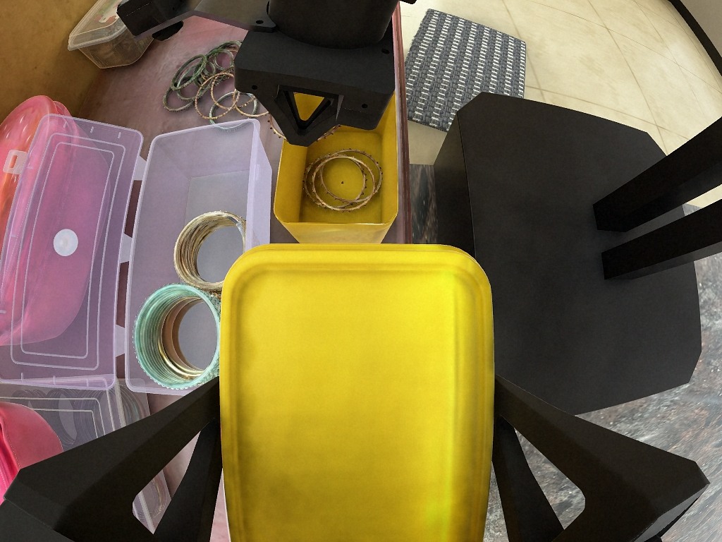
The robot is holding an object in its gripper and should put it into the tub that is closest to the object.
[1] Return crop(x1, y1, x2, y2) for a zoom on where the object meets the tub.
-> crop(120, 0, 450, 330)
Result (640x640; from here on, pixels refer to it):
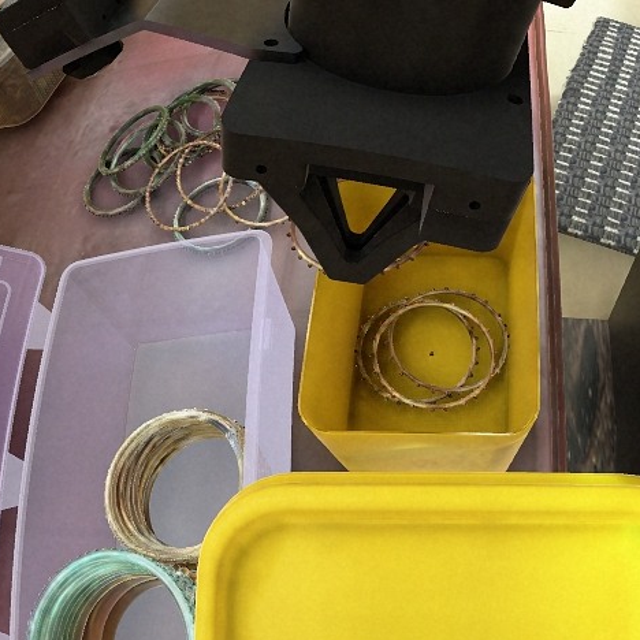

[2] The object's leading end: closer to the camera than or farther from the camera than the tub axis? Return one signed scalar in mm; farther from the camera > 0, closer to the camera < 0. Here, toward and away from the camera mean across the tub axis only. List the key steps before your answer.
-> Lower end at (361, 223), tub at (425, 277)
Gap along the axis ≈ 4.0 mm
Pushed straight in, it lands at (362, 229)
Its miss has a component of 56.8 px farther from the camera
Scale that way ≈ 2.07 px/mm
Offset = 56.8 / 2.07 = 27.4 mm
Answer: 27.4

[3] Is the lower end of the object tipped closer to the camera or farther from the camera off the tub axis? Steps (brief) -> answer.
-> Lower end at (361, 223)
10 mm back along its center line: (359, 205)
If it were straight, that would be at (358, 207)
The difference has a component of 1.7 px farther from the camera
At about 1.97 px/mm, that's 1.7 / 1.97 = 0.9 mm
Its back end leans asin(0.9 / 10) = 5° that way, so its lower end points closer to the camera
Answer: Closer

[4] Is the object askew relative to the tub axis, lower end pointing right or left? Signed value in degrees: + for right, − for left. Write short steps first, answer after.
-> Lower end at (361, 223)
10 mm back along its center line: (359, 205)
If it were straight, that would be at (358, 207)
The difference has a component of 1.6 px right
At about 2.7 px/mm, that's 1.6 / 2.7 = 0.6 mm
Its back end leans asin(0.6 / 10) = 3° that way, so its lower end points left
Answer: -3

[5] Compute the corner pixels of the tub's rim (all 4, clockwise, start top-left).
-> (339, 159), (531, 163), (536, 437), (298, 431)
